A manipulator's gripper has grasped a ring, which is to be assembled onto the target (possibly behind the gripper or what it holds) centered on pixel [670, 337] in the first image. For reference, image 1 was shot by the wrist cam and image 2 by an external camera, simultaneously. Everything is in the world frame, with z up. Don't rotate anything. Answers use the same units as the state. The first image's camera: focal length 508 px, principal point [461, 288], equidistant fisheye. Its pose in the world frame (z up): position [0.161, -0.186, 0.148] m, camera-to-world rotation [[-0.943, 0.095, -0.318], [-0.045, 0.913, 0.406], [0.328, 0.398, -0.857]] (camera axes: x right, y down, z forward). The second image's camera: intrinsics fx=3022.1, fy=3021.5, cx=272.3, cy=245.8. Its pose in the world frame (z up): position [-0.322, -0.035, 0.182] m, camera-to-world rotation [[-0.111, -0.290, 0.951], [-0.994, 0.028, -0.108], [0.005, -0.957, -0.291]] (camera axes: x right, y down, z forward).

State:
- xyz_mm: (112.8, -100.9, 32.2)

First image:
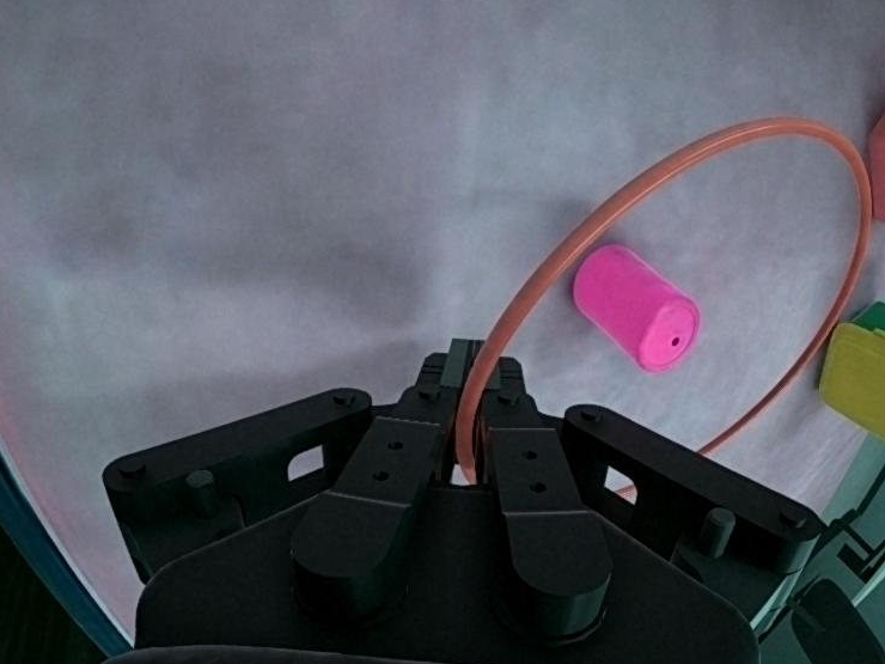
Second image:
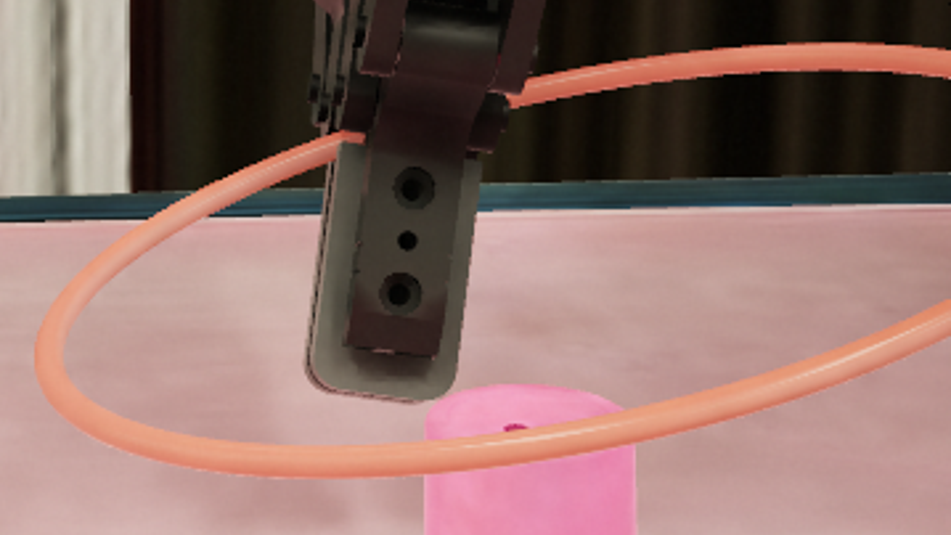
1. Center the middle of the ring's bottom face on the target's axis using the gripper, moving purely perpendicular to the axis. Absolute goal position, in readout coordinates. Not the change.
(104.1, -95.0, 32.2)

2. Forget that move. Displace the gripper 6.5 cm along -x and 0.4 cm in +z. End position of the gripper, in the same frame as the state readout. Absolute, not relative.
(47.8, -100.9, 36.2)
